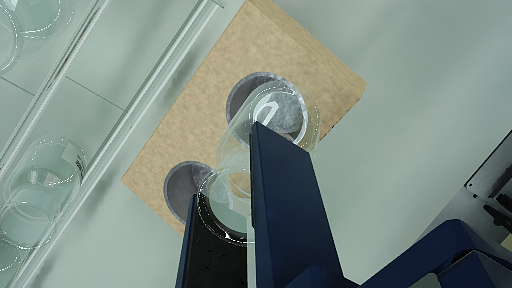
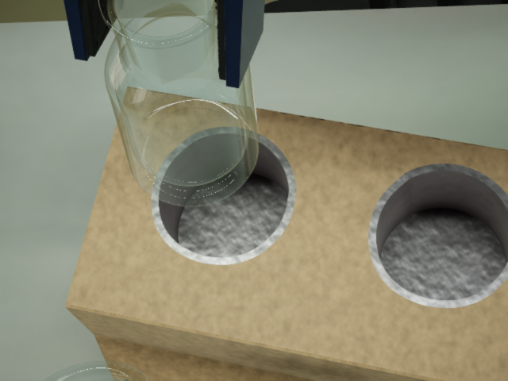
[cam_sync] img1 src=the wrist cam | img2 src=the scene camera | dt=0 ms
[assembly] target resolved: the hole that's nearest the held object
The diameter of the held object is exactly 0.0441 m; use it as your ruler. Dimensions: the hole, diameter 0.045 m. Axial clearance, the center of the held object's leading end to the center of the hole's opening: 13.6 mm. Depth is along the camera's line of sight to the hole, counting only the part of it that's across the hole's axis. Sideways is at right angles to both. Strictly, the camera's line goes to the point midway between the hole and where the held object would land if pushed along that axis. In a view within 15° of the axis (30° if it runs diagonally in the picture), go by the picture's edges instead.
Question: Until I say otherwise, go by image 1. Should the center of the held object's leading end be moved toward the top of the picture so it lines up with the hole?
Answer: No

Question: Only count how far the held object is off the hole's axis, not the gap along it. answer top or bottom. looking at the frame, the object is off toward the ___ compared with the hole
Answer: top

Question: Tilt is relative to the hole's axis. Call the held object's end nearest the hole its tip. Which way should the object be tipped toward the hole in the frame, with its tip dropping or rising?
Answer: dropping

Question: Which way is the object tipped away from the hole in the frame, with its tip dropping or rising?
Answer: rising

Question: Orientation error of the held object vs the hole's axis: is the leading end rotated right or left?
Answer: Left

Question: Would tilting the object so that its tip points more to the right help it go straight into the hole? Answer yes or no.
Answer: yes
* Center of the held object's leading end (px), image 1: (281, 118)
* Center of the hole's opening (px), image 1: (265, 114)
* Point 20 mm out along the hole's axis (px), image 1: (254, 124)
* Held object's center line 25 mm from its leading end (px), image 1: (272, 137)
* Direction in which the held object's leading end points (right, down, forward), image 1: [0.22, -0.43, 0.88]
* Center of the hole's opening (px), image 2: (222, 195)
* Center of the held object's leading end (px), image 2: (193, 151)
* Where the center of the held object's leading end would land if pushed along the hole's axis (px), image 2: (200, 166)
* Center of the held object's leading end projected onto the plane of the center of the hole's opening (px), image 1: (287, 112)

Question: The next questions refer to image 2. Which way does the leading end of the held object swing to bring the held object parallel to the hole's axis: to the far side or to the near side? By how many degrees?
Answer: 5.8° to the far side
